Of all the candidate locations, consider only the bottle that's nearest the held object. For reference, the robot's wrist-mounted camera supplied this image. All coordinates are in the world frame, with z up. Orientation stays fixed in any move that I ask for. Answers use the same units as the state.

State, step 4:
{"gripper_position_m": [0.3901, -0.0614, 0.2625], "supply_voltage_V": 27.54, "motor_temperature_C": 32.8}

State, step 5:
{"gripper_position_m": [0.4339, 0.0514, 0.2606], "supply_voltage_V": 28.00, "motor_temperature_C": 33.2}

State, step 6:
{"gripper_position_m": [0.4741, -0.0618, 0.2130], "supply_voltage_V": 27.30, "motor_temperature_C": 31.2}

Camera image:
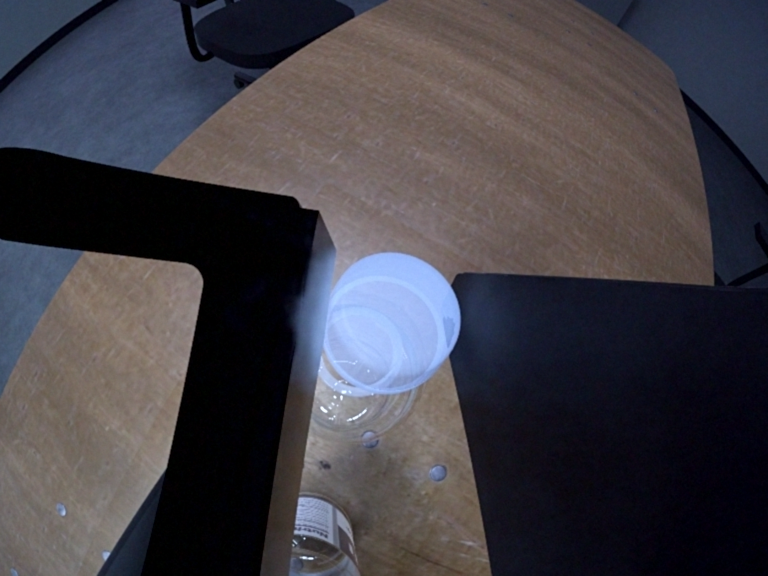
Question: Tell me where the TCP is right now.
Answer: [0.4741, -0.0618, 0.2130]
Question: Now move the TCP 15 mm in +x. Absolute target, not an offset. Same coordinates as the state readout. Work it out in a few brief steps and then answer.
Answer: Now at [0.4741, -0.0618, 0.2130]
Move by [0.0150, 0.0000, 0.0000]
x: 0.4741 + 0.0150 = 0.4891
y: -0.0618 + 0.0000 = -0.0618
z: 0.2130 + 0.0000 = 0.2130
Answer: [0.4891, -0.0618, 0.2130]
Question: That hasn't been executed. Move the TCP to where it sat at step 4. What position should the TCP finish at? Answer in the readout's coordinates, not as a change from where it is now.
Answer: [0.3901, -0.0614, 0.2625]
